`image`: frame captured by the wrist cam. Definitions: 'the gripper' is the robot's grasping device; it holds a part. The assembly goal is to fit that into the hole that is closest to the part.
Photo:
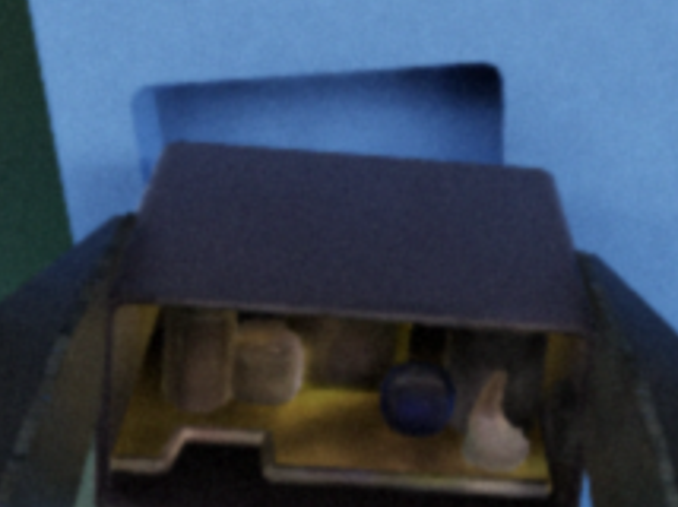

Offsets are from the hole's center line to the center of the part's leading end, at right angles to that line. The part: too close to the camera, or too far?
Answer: Too far
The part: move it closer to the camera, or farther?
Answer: Closer
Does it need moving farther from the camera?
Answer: No.
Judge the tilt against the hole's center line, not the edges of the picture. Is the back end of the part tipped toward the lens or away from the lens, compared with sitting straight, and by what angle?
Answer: Toward the lens, 4°
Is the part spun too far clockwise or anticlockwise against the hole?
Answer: clockwise
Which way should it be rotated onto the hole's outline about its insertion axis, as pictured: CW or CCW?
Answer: CCW
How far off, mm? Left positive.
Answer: -4.9 mm
